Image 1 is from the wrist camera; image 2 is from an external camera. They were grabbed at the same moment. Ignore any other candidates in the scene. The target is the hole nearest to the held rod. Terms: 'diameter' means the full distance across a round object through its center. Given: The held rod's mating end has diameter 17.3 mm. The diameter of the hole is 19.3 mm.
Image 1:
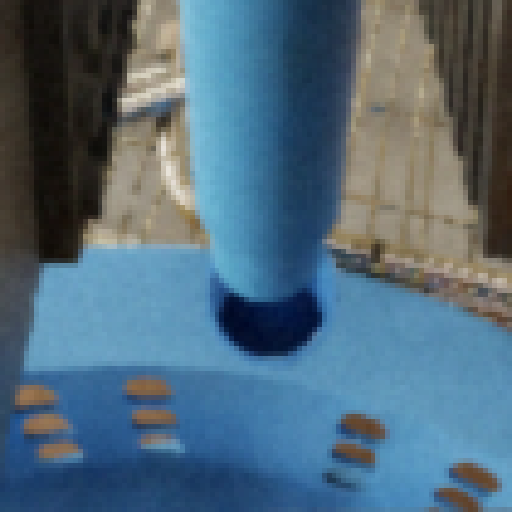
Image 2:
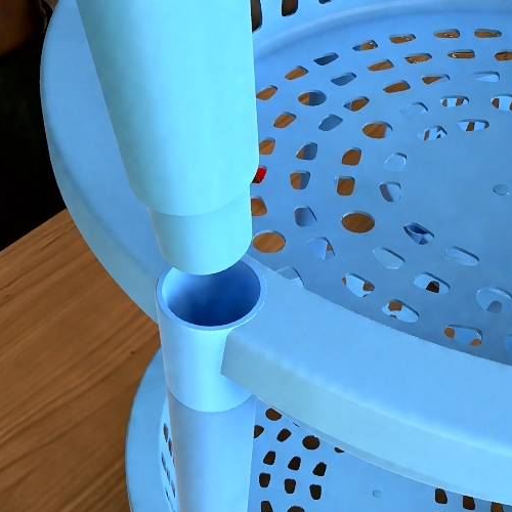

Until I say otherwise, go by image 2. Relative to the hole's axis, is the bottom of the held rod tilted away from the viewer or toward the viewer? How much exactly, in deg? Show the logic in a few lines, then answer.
Bottom at (205, 238)
30 mm back along its center line: (182, 106)
If it were straight, that would be at (202, 87)
The difference has a component of 15.6 px toward the viewer
At about 4.0 px/mm, that's 15.6 / 4.0 = 3.9 mm
Its top leans asin(3.9 / 30) = 7° that way, so its bottom points away from the viewer
Answer: away, 7°
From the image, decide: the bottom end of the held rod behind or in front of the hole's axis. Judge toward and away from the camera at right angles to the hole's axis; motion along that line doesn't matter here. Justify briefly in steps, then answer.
Image 2: bottom at (205, 238), hole at (211, 288)
Image 1: bottom at (267, 247), hole at (271, 291)
Let g be the gap along the axis, d the offset away from image 2's camera, and s the offset to the right in image 2
s ≈ -1.0 mm
In image 2 it looks 9.1 mm out along the axis: 0.68 g + 0.73 d = 9.1
In image 1 it looks 6.2 mm out along the axis: 0.22 g - 0.78 d - 0.59 s = 6.2
Solving: g = 16.2 mm, d = -2.6 mm
Answer: in front
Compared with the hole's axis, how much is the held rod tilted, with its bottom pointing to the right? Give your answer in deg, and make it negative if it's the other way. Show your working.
Bottom at (205, 238)
30 mm back along its center line: (182, 106)
If it were straight, that would be at (202, 87)
The difference has a component of 20.1 px to the left
At about 6.81 px/mm, that's 20.1 / 6.81 = 3.0 mm
Its top leans asin(3.0 / 30) = 6° that way, so its bottom points to the right
Answer: 6
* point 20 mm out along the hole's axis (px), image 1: (271, 258)
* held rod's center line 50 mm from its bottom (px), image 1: (270, 71)
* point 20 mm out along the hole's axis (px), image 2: (210, 212)
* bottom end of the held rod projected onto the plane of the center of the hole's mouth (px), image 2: (206, 298)
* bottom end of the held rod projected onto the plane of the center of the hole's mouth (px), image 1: (267, 273)
